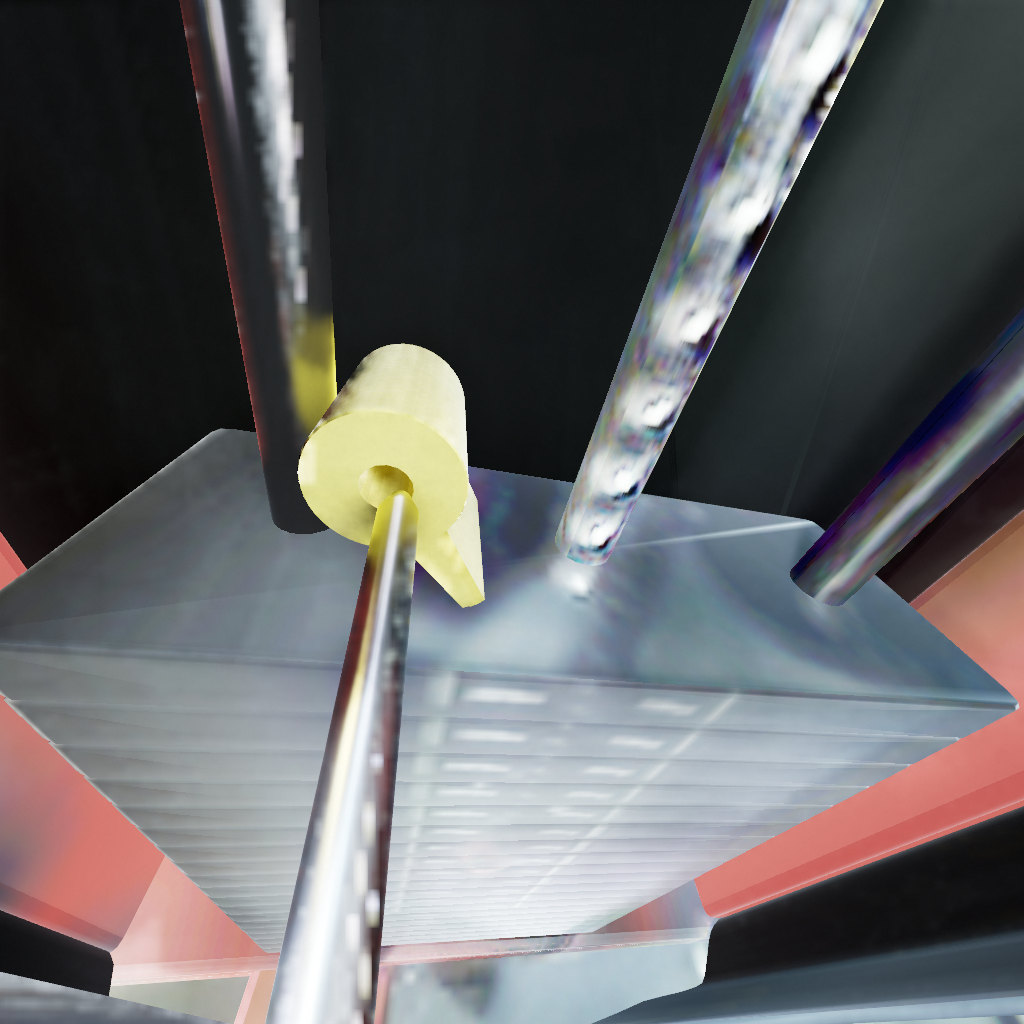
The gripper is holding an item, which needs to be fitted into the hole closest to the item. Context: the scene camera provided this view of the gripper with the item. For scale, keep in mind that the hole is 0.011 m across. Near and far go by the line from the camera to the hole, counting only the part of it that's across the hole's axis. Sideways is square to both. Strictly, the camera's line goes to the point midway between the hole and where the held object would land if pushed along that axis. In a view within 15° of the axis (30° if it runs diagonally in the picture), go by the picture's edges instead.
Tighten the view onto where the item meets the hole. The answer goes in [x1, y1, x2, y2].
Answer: [330, 460, 500, 630]
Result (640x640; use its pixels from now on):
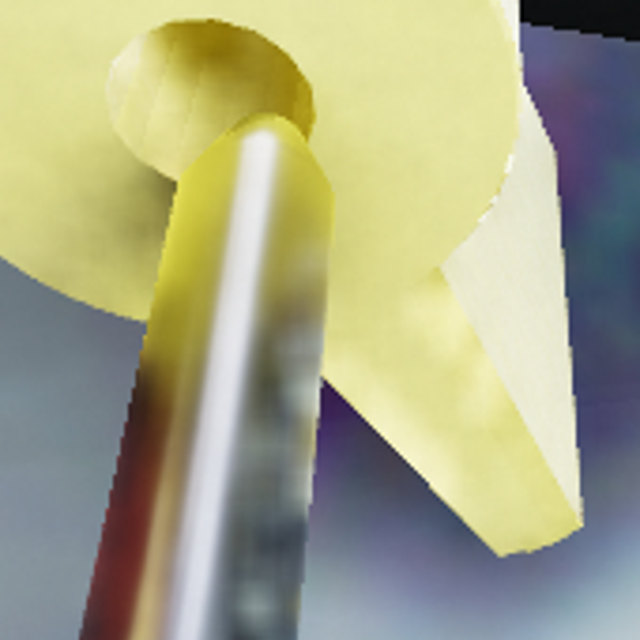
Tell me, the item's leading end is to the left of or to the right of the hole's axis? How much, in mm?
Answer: Right, 3 mm
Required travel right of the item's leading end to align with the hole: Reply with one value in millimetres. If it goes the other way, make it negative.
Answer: -3
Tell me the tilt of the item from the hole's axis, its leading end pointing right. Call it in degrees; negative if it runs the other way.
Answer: -2
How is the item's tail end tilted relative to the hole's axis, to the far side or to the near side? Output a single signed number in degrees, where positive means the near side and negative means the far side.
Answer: -4
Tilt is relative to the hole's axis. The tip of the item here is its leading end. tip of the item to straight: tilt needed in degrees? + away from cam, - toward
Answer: +4°
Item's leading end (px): [265, 142]
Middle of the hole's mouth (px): [212, 106]
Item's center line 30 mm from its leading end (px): [191, 627]
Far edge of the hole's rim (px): [194, 185]
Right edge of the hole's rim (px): [314, 130]
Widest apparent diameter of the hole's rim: 213 px
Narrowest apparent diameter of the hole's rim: 165 px
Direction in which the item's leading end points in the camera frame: [-0.12, -0.65, 0.75]
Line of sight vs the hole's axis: 35°
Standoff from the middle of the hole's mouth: 3 mm
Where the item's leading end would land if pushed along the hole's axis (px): [272, 111]
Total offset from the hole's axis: 3 mm
